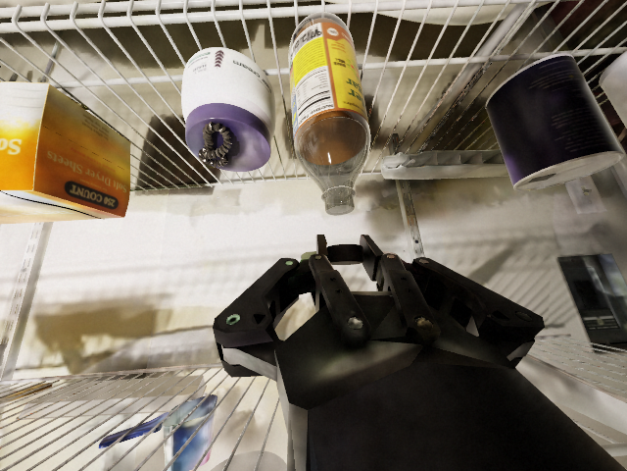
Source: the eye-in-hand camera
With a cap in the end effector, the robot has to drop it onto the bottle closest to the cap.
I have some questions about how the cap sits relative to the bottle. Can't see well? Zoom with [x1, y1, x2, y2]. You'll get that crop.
[290, 190, 390, 290]
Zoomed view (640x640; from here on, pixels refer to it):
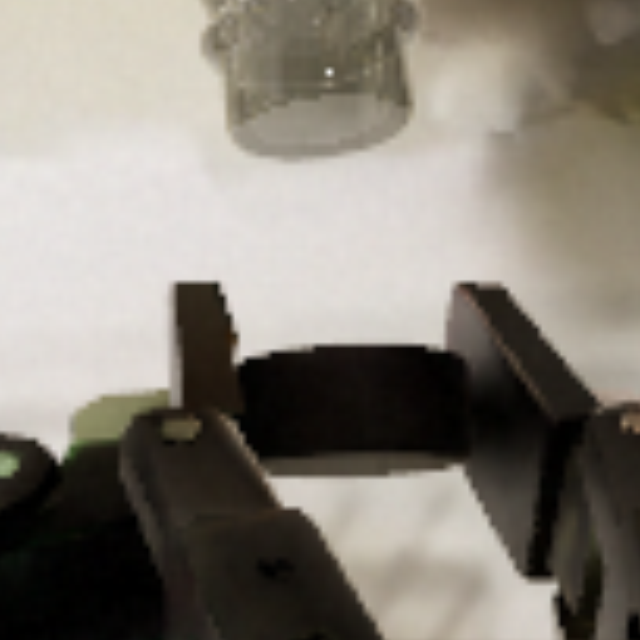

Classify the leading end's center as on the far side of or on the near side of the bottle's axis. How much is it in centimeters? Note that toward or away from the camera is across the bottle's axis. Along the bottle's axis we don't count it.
Hard to tell from this view: probably between 0.10 cm to the near side and 0.90 cm to the far side. I'd look again from closer, or from another side.

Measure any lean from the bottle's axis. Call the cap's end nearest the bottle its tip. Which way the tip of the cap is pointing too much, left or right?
It points too much to the right.

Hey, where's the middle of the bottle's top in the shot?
[320, 131]

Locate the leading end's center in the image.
[346, 366]

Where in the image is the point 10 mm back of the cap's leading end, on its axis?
[350, 444]

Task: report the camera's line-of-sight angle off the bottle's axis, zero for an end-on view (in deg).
69 deg

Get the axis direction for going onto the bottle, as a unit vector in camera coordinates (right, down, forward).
[-0.07, -0.96, 0.25]

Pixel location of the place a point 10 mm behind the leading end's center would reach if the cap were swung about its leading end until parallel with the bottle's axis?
[355, 444]

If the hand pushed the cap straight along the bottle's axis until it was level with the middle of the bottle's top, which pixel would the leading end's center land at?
[321, 138]
